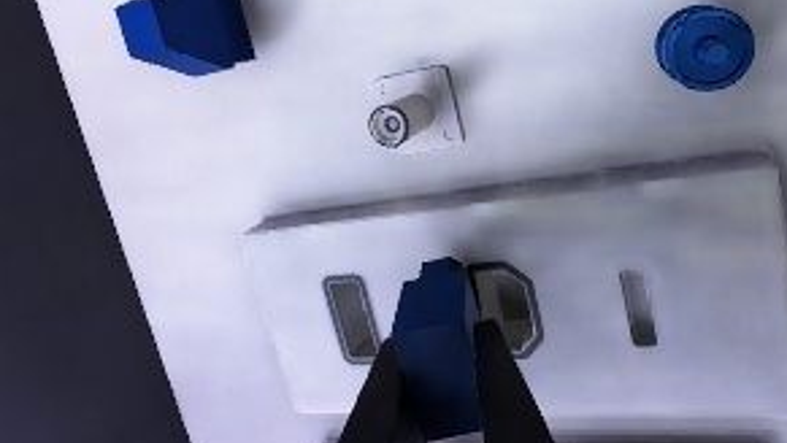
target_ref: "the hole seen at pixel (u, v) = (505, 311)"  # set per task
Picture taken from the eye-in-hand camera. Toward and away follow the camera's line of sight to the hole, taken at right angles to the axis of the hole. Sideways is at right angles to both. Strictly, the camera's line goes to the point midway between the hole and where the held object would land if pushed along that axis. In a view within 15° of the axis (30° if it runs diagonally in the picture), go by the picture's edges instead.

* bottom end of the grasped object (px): (450, 292)
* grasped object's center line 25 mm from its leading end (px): (444, 378)
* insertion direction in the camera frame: [0.27, -0.21, 0.94]
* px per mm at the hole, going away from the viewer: 4.1
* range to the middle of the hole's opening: 11.5 cm
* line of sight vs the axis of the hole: 34°
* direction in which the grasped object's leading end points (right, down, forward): [0.00, -0.24, 0.97]
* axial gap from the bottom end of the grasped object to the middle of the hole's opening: 2.9 mm
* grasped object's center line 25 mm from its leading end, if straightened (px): (404, 371)
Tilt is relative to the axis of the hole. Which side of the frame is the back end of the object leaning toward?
Right
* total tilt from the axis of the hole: 15°
